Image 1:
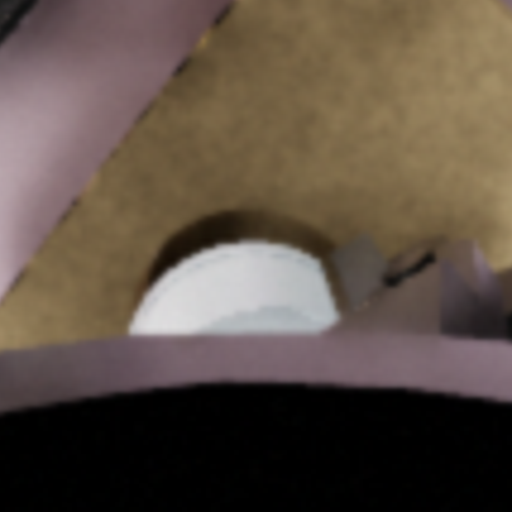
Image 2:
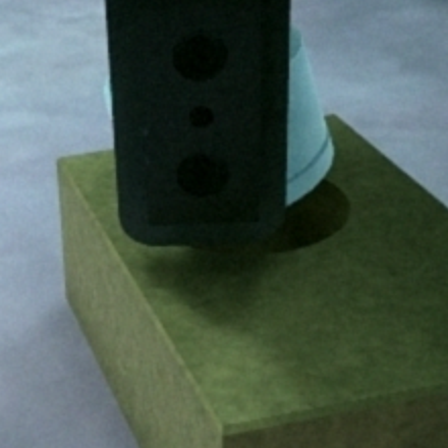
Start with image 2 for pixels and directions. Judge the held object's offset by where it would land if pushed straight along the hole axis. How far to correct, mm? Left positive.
-1.9 mm

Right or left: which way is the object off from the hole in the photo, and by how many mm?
Left, 1.9 mm

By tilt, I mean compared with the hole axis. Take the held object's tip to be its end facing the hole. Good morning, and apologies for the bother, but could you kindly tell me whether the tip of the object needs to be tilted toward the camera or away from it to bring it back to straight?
Toward

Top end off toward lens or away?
toward

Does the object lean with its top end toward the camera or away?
toward

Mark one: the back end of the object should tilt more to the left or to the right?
right

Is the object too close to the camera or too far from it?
Too far

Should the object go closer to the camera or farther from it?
Closer
